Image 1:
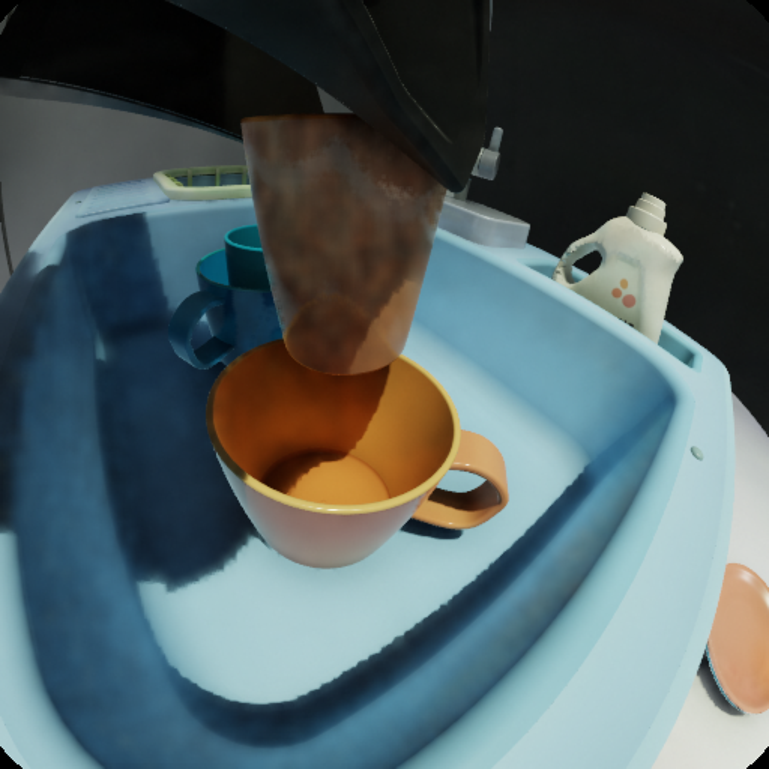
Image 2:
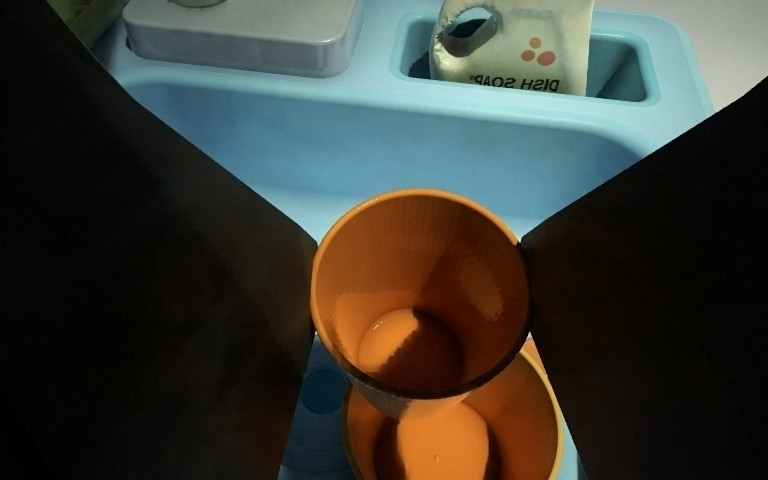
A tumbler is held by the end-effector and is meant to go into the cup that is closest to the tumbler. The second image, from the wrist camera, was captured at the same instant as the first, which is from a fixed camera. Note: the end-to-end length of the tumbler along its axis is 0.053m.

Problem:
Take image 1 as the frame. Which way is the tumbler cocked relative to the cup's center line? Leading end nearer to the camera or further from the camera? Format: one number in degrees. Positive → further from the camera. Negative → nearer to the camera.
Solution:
5

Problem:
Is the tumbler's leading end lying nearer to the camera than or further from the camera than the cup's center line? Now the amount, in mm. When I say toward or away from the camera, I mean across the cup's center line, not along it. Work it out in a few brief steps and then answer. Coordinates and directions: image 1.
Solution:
Image 1: leading end at (345, 338), cup at (336, 400)
Image 2: leading end at (410, 362), cup at (451, 415)
Let g be the gap along the axis, d the offset away from image 1's camera, and s the offset to the right in image 1
s ≈ 0.1 mm
In image 1 it looks 15.7 mm out along the axis: 0.76 g + 0.65 d = 15.7
In image 2 it looks -14.7 mm across the axis (right is positive): -0.92 d + 0.39 s = -14.7
Solving: g = 7.0 mm, d = 16.0 mm
Final answer: Further, 16.0 mm

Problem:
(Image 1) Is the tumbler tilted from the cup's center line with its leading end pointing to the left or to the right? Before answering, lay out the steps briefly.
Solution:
Leading end at (345, 338)
50 mm back along its center line: (351, 126)
If it were straight, that would be at (381, 129)
The difference has a component of 29.6 px to the left
At about 5.15 px/mm, that's 29.6 / 5.15 = 5.7 mm
Its top leans asin(5.7 / 50) = 7° that way, so its leading end points to the right
Final answer: Right
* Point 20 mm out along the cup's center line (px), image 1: (347, 322)
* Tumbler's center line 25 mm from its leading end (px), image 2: (414, 332)
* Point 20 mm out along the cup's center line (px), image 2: (461, 386)
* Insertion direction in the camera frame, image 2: [-0.02, 0.59, 0.80]
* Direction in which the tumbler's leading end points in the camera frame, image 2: [0.00, 0.47, 0.88]
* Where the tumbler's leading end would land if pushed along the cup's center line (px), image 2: (408, 372)
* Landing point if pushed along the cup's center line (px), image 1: (342, 360)
